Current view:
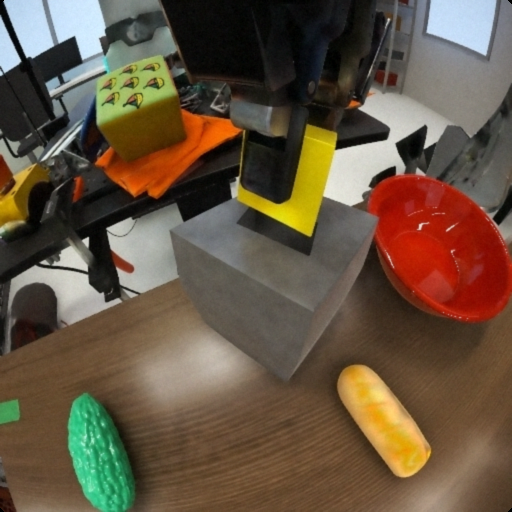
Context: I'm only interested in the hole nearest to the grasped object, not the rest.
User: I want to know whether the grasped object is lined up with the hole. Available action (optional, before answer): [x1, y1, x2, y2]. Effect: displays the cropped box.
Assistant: [170, 120, 350, 300]
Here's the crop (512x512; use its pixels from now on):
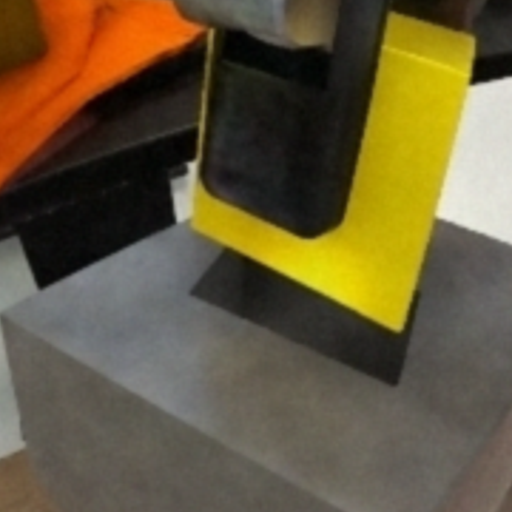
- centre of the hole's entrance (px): (308, 291)
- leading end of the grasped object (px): (310, 237)
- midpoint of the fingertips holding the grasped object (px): (323, 180)
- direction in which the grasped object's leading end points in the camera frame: [-0.11, 0.75, 0.66]
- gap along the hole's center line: 10 mm
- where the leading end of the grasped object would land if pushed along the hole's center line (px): (305, 291)
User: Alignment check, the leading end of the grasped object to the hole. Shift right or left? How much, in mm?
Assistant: 0 mm
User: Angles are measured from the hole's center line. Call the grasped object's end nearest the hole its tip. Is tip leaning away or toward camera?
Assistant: away
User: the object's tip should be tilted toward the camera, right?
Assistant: yes
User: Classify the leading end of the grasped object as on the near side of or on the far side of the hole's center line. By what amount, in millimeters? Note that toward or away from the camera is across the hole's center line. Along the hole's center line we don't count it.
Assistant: 0 mm
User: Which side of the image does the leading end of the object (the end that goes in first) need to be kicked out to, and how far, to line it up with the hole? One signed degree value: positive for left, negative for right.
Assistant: -5°
